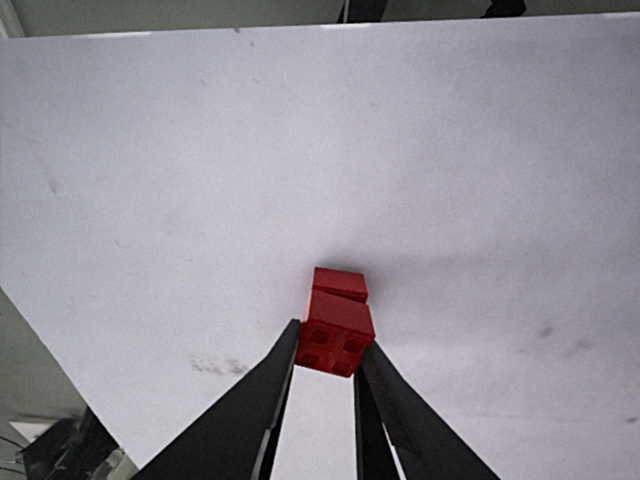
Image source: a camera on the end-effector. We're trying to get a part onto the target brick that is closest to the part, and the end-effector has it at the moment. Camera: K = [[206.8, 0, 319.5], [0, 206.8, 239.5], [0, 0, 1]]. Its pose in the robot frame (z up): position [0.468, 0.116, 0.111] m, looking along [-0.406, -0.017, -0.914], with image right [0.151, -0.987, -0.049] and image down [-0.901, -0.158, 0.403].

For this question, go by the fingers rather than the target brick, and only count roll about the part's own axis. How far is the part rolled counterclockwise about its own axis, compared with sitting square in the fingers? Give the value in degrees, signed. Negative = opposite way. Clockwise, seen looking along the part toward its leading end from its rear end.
-9

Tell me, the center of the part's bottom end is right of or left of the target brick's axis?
left

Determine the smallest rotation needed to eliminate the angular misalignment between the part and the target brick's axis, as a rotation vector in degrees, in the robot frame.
[0, 0, 0]

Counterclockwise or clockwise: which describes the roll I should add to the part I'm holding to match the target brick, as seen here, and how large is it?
Counterclockwise, 9°.

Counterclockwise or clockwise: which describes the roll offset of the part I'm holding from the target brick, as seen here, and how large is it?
Clockwise, 9°.

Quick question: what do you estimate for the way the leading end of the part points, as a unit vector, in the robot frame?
[0.01, 0.00, -1.00]

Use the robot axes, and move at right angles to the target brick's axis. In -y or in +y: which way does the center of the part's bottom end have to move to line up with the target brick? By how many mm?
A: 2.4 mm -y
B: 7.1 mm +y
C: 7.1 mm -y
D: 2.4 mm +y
A

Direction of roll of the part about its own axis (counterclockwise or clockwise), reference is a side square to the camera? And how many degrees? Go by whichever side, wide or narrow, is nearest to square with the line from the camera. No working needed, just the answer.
19° clockwise

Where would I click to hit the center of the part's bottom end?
[331, 318]

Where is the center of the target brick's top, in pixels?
[335, 313]

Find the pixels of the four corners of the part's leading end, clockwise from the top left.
[312, 288], [369, 305], [347, 344], [296, 330]

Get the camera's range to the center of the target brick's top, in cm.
12.3 cm

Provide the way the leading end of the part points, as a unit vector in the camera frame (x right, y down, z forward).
[0.05, -0.41, 0.91]

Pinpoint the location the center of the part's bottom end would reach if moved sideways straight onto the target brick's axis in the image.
[335, 318]

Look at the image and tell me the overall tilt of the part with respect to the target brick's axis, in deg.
0
